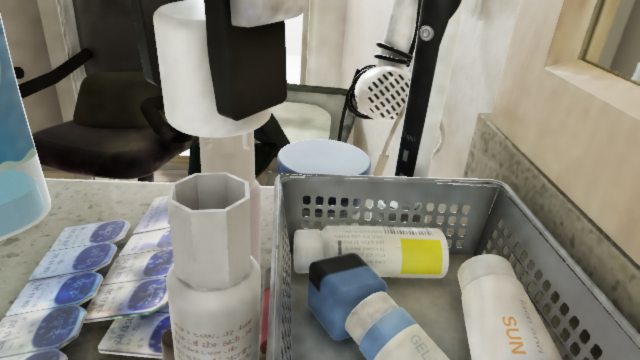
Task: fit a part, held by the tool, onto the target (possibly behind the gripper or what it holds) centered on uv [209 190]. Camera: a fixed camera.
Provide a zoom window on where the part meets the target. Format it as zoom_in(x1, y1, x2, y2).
zoom_in(140, 80, 310, 250)
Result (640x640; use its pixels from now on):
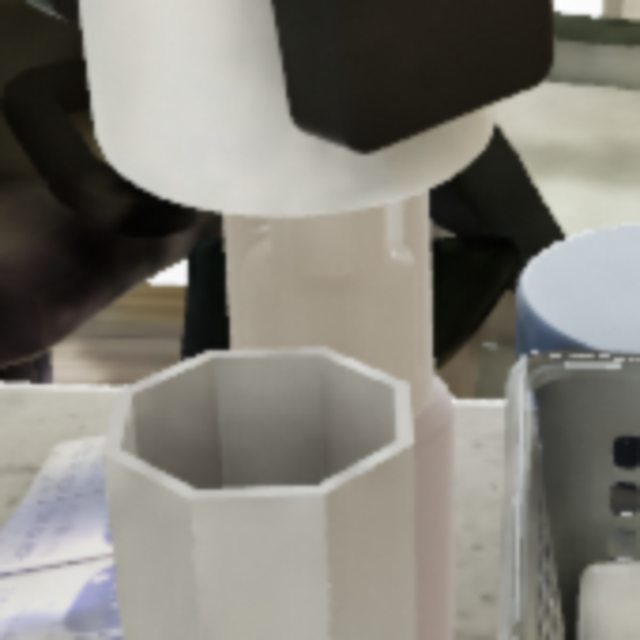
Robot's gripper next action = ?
Tilt the part's top 2° to the right and 3° away from the viewer, pivoting on its bottom. Shift the part 4.7 mm to the left and 6.2 mm toward the viewer. Then guide it straight on.
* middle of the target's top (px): x=262, y=417
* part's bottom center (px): x=302, y=136
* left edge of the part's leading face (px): x=101, y=147
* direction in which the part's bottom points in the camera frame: [-0.04, 0.84, 0.53]
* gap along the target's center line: 24.7 mm
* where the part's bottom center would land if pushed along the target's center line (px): x=312, y=382
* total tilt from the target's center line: 4°
